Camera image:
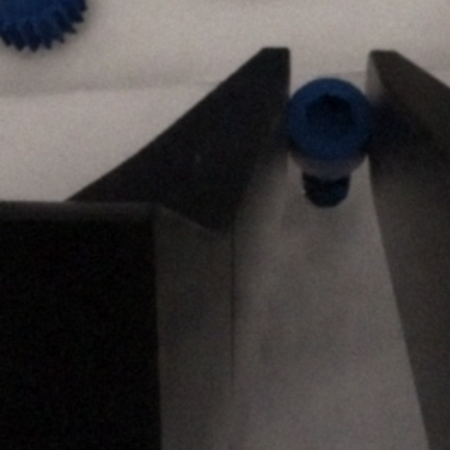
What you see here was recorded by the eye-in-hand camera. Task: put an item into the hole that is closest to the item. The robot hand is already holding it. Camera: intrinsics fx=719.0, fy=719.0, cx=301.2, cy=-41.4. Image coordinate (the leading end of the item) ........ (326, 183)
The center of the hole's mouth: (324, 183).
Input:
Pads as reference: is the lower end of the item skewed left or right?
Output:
right
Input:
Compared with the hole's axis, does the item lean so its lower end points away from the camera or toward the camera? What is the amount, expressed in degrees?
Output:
toward, 1°
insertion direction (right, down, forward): [0.01, 0.58, 0.82]
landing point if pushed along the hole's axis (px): (325, 198)
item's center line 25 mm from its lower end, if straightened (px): (329, 128)
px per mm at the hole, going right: 5.4
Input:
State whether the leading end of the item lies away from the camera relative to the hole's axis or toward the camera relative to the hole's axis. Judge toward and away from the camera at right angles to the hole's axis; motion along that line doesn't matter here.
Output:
toward
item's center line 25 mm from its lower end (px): (328, 125)
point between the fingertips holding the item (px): (322, 81)
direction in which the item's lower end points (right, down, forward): [0.01, 0.59, 0.81]
